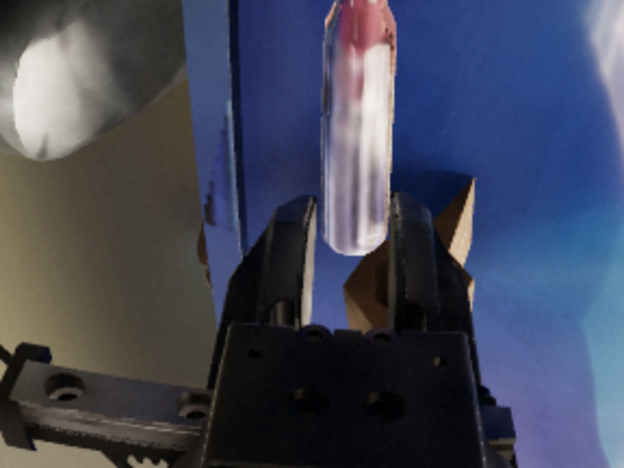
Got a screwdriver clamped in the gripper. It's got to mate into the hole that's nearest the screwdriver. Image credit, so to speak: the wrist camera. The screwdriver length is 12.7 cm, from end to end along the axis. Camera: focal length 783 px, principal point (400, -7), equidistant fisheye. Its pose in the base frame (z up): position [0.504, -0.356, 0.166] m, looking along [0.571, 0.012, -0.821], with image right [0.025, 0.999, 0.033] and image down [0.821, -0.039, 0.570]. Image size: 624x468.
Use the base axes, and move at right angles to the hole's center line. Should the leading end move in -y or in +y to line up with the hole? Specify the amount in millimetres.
+y, 13.7 mm

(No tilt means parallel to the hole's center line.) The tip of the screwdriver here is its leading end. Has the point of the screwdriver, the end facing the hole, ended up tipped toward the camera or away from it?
Toward the camera

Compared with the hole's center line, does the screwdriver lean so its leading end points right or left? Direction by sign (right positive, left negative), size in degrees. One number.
-5

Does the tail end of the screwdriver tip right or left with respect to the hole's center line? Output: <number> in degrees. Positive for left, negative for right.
-5

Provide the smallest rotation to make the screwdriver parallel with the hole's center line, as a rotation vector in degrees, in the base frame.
[0, 12, 5]

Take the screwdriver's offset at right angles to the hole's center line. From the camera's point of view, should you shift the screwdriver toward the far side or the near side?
The far side

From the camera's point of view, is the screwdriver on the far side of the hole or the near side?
The near side
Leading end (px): (353, 241)
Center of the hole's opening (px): (408, 282)
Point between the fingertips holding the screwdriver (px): (354, 202)
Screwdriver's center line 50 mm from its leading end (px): (358, 71)
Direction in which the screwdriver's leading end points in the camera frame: [-0.05, 0.92, 0.39]
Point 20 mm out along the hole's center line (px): (407, 240)
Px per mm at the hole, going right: 3.5
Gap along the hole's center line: 25.7 mm
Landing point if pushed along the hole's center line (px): (359, 296)
